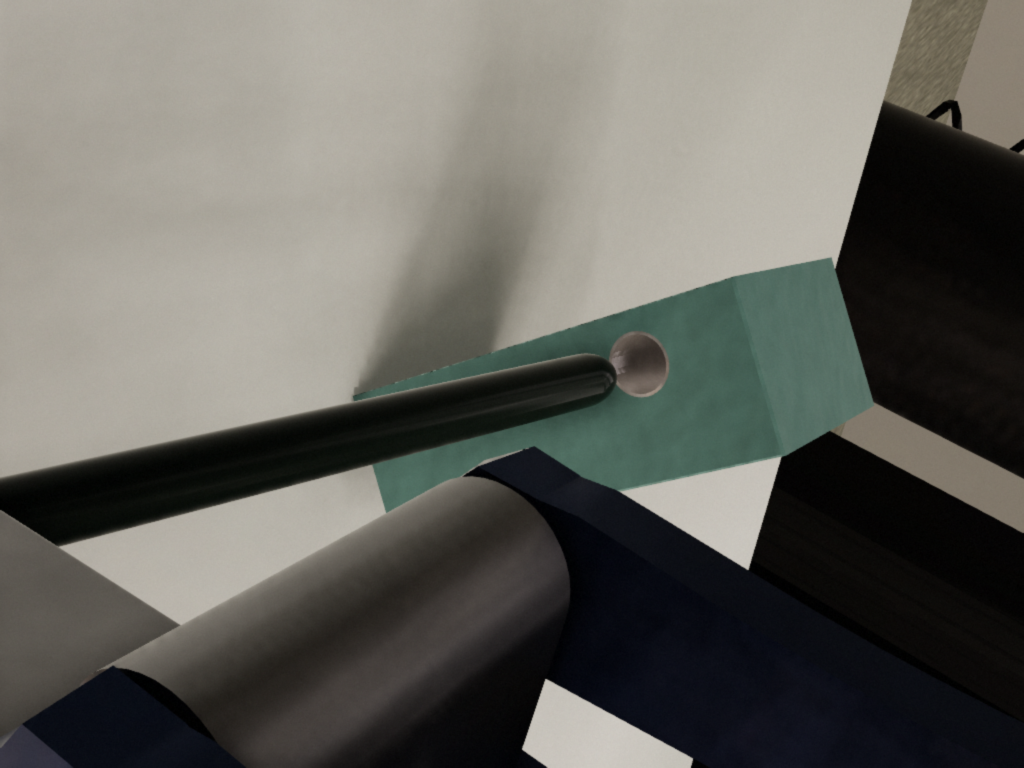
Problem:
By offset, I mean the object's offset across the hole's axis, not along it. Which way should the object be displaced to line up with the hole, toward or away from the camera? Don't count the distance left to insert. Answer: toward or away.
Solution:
toward
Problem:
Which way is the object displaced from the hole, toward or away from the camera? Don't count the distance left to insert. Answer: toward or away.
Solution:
away
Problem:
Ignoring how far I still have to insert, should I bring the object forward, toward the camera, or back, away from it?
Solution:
I should bring it forward.
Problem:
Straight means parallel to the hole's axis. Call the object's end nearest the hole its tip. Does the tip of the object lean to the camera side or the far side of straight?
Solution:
It leans to the camera side, by 8°.
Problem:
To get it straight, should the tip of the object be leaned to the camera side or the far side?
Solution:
Lean it 8° to the far side.
